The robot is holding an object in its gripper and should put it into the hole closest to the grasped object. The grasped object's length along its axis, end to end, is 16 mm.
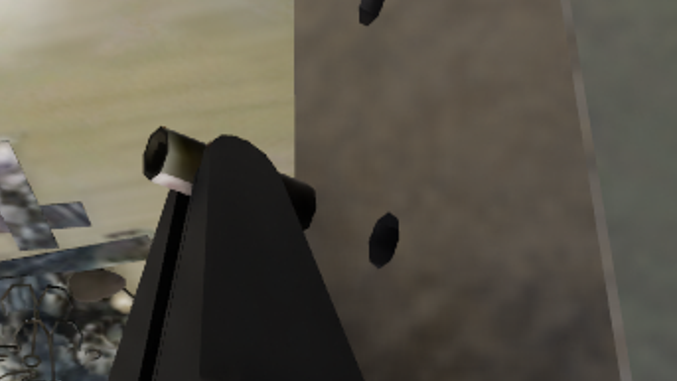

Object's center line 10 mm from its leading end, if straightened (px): (211, 173)
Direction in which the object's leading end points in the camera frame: [0.80, 0.32, 0.51]
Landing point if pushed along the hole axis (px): (396, 245)
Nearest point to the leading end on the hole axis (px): (290, 203)
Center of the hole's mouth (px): (383, 240)
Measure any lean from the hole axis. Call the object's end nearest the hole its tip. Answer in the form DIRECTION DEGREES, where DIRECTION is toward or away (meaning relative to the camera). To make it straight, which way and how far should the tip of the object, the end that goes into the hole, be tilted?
toward 5
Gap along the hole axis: 11 mm
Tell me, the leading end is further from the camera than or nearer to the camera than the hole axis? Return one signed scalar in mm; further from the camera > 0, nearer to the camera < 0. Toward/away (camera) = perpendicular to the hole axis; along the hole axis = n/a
-3
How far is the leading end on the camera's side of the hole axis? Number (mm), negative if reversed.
+3
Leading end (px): (302, 208)
